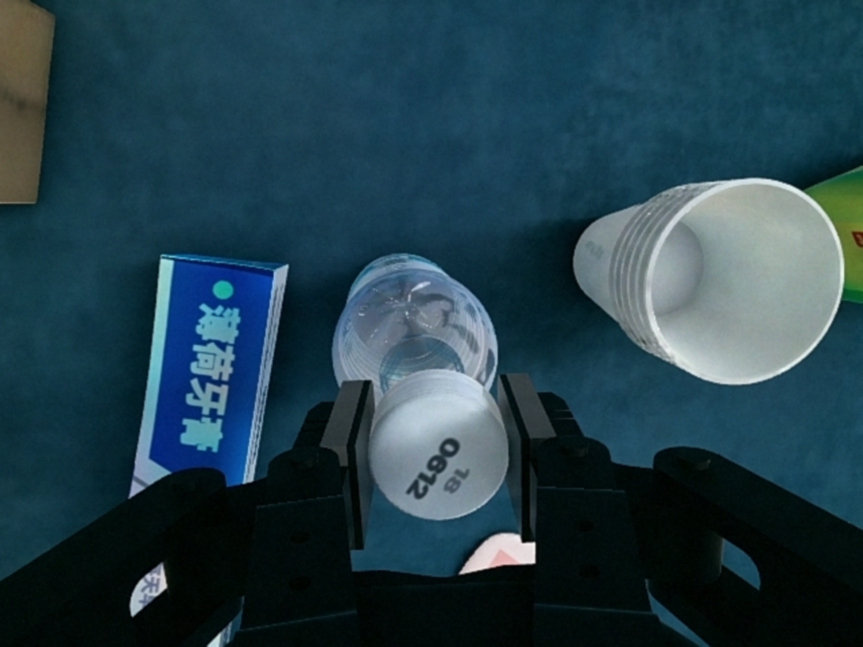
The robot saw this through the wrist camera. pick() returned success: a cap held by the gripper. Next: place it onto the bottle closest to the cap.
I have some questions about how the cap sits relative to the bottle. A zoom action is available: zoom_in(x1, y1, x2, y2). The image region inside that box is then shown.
zoom_in(340, 290, 610, 560)
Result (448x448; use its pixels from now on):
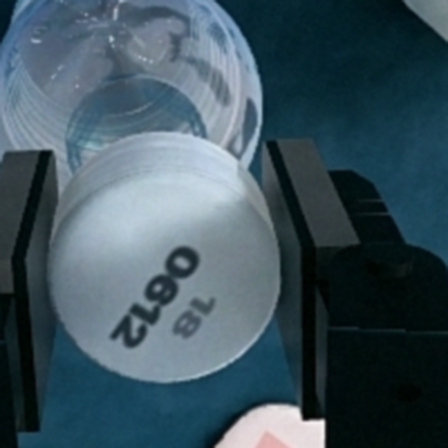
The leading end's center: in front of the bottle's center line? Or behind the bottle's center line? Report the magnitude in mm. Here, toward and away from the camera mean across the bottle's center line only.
0.3 mm behind
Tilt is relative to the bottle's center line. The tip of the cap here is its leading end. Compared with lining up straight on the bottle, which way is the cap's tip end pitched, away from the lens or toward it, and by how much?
Toward the lens, 4°
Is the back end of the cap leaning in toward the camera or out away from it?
away
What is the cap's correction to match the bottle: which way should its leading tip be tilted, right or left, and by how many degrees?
Left, 6 degrees
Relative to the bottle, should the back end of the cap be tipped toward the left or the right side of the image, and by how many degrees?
Toward the right side, 6 degrees
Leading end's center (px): [161, 229]
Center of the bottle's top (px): [143, 167]
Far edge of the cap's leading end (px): [188, 321]
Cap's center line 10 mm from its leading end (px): [163, 261]
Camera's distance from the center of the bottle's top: 18.6 cm
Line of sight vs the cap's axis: 25°
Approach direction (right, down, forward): [-0.09, -0.18, 0.98]
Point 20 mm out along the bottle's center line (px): [153, 204]
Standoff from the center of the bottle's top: 30.8 mm
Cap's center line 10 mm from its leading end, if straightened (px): [168, 254]
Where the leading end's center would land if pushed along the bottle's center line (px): [144, 168]
